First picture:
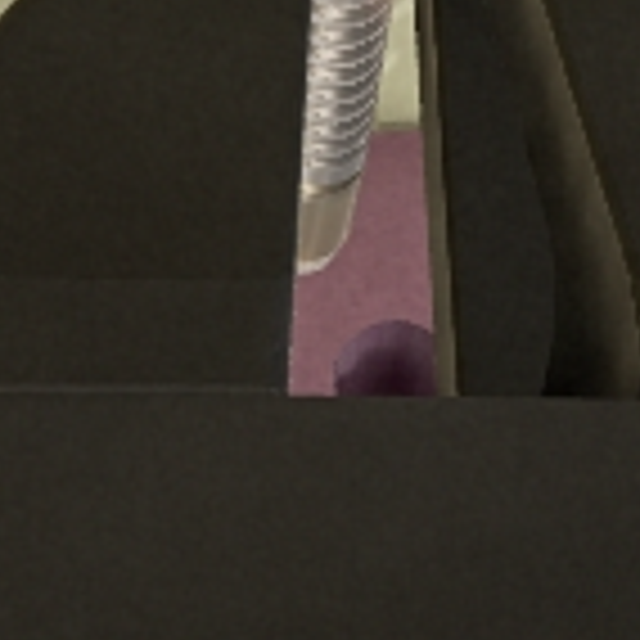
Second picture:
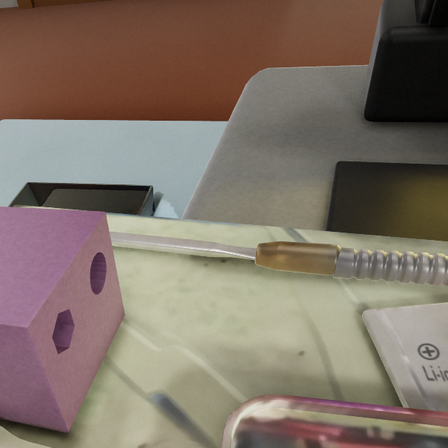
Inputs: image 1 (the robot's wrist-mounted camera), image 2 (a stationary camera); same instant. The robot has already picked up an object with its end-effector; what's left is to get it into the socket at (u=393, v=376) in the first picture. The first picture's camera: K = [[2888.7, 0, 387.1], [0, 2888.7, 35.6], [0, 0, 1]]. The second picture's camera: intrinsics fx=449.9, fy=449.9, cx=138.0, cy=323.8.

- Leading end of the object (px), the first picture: (301, 243)
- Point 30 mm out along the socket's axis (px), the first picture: (417, 263)
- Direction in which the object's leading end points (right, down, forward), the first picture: [-0.08, 0.44, 0.90]
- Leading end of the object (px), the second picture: (256, 254)
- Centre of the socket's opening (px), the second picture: (98, 273)
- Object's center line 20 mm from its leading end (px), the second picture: (336, 259)
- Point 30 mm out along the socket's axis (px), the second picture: (202, 283)
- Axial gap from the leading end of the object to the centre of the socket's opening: 42.5 mm
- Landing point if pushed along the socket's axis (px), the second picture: (110, 243)
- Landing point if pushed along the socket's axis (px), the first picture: (283, 406)
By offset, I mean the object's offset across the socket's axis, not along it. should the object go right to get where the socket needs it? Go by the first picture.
yes
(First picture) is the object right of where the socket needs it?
no
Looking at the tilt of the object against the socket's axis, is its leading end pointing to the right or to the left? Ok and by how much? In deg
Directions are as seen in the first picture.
1° left
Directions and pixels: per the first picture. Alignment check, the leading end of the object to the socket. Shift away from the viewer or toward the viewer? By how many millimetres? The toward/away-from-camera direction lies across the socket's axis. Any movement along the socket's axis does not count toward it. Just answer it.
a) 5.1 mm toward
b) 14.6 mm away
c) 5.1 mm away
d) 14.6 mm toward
c
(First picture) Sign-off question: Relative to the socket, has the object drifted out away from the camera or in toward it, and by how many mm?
In toward the camera, 5.1 mm
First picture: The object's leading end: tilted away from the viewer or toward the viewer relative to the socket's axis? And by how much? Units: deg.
0°
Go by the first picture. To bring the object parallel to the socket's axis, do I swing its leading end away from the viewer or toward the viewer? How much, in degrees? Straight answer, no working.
0°
